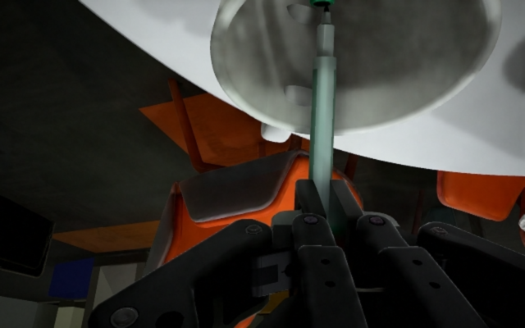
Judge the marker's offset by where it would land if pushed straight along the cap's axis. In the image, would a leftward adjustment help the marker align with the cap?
Yes
